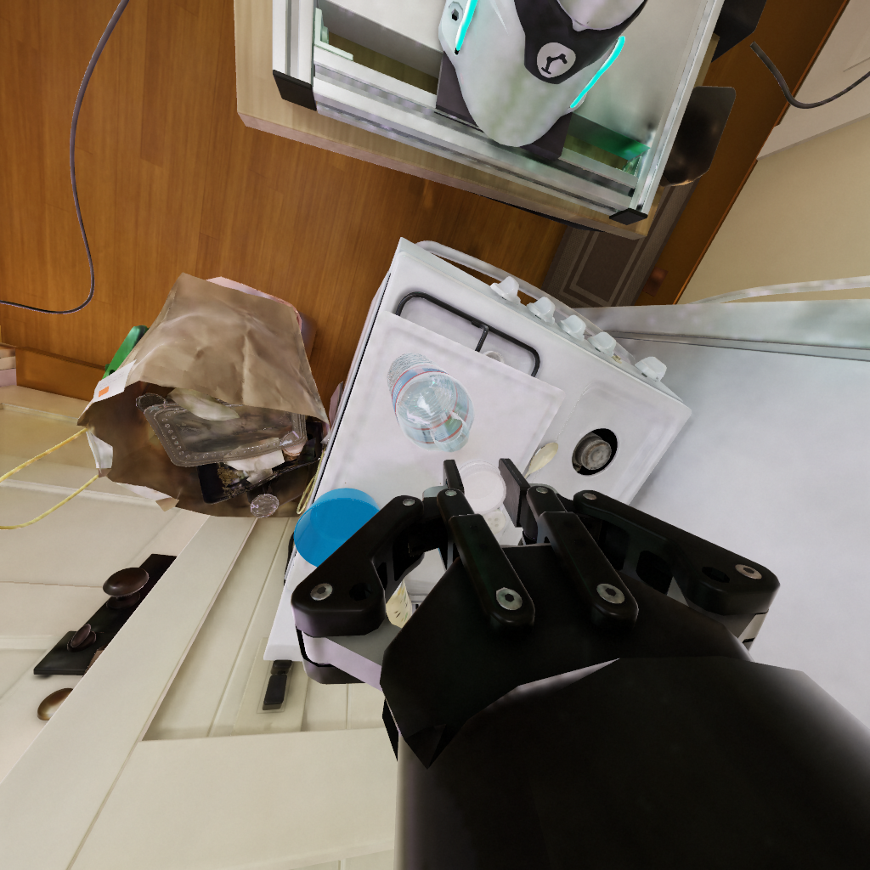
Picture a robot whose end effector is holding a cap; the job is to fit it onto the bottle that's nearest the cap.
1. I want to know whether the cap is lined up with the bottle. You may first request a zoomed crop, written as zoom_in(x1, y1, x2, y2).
zoom_in(400, 350, 550, 500)
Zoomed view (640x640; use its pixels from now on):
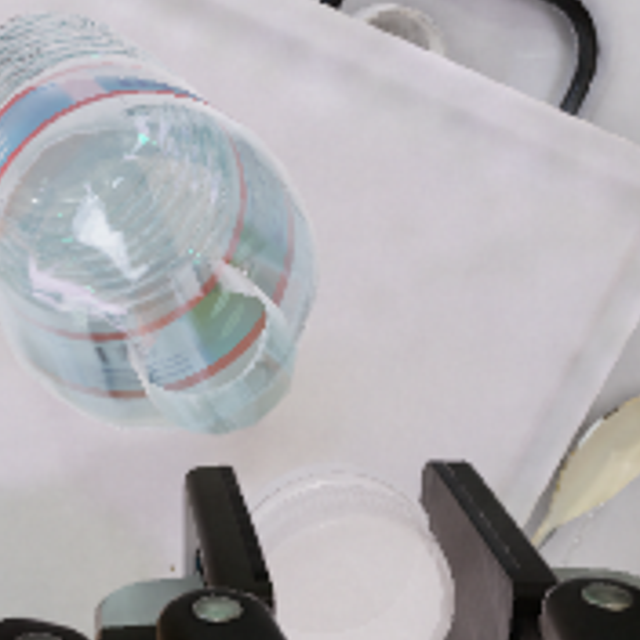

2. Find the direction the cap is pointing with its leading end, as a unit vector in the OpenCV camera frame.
[-0.05, -0.32, 0.95]

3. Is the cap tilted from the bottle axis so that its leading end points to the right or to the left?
right

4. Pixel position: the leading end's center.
(328, 556)

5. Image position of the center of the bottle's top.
(222, 366)

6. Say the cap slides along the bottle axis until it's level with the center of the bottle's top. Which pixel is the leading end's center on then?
(251, 444)

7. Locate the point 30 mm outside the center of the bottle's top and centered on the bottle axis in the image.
(282, 449)

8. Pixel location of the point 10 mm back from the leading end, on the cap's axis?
(342, 593)

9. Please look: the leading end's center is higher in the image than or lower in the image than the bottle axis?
lower

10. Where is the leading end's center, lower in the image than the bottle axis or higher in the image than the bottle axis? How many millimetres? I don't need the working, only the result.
14 mm lower

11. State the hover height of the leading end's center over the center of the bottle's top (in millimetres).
36

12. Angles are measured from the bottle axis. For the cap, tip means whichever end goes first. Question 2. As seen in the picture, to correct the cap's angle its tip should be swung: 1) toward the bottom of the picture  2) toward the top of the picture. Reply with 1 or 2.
2

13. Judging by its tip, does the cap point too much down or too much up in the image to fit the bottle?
down
